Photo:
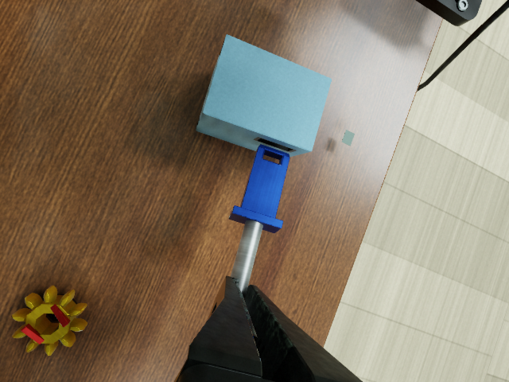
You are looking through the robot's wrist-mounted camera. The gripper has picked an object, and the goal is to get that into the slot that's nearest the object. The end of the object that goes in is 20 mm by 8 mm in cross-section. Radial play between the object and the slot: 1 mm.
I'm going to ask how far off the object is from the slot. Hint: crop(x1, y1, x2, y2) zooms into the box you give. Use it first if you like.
crop(180, 80, 360, 260)
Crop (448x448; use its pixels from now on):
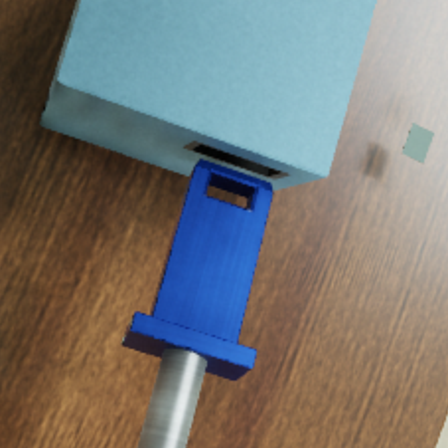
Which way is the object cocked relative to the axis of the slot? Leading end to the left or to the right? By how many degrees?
left, 1°
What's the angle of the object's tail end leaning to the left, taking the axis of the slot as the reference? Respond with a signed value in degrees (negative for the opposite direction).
-1
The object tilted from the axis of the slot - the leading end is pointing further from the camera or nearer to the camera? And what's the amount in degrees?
further, 18°
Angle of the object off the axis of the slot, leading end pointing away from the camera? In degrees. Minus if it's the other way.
18
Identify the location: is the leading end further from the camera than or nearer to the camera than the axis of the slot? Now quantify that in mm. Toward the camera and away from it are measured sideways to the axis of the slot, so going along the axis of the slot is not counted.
Unclear from this view: probably between 16.0 mm nearer and 5.0 mm nearer. A closer look or another angle would help.
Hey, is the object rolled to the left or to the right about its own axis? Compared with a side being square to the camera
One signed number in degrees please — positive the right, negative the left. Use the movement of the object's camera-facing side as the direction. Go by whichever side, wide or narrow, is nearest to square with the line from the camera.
8
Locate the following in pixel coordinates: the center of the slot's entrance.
(236, 161)
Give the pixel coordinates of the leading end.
(232, 175)
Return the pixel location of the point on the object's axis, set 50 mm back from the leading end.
(182, 369)
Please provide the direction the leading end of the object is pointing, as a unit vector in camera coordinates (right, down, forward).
[0.25, -0.89, 0.37]
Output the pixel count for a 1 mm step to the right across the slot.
4.0
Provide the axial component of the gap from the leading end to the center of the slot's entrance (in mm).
5.2 mm
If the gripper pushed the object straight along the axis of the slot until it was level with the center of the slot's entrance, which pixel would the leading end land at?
(238, 155)
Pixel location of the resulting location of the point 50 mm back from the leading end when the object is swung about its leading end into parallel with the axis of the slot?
(176, 374)
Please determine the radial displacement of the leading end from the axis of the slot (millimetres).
6.9 mm
